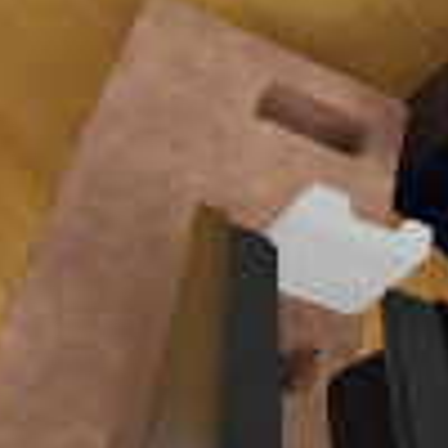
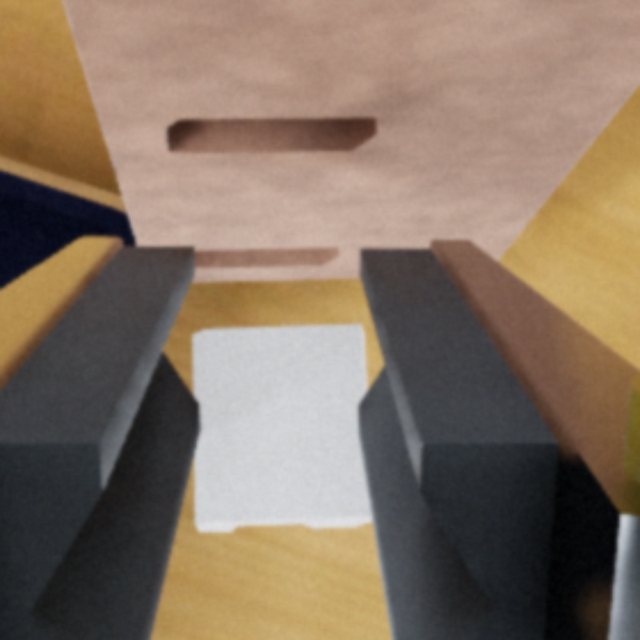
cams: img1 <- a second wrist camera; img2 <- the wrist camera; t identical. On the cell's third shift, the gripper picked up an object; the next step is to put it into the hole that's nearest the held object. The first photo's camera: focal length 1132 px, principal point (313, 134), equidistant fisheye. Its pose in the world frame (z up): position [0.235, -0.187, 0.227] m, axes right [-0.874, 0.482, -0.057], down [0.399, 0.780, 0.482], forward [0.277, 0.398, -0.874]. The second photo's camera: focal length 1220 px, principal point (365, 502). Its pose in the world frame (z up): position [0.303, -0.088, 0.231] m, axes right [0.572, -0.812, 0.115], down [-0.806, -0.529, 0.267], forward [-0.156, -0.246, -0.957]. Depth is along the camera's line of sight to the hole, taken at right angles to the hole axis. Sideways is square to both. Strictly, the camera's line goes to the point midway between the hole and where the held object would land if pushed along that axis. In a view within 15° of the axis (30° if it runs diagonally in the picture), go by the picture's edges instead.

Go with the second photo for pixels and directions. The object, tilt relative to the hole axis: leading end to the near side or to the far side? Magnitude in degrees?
9 degrees to the far side
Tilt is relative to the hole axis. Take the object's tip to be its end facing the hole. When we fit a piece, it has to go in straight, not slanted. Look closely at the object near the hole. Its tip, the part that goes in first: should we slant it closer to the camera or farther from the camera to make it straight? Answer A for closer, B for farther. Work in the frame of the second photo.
A
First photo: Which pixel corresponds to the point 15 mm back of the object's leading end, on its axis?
(344, 242)
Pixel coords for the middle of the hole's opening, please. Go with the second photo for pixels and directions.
(272, 136)
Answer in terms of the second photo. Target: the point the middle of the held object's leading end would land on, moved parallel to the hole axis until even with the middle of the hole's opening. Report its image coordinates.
(270, 136)
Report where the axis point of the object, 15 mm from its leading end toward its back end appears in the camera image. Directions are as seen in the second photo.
(283, 463)
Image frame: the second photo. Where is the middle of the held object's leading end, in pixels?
(279, 335)
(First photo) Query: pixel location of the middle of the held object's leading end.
(304, 280)
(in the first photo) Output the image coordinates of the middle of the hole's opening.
(250, 348)
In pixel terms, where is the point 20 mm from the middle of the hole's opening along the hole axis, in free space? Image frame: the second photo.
(280, 307)
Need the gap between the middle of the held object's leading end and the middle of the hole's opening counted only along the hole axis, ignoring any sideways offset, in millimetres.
23.3
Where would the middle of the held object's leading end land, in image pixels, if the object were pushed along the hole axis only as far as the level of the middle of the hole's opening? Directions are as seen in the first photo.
(251, 347)
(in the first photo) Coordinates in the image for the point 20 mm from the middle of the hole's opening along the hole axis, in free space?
(295, 290)
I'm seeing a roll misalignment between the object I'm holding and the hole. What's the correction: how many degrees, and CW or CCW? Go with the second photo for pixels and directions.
4° CW
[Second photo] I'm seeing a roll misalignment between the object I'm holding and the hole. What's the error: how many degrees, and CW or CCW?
4° CCW
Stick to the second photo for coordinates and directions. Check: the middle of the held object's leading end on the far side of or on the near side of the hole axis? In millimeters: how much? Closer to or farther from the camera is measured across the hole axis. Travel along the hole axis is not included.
0.2 mm to the far side
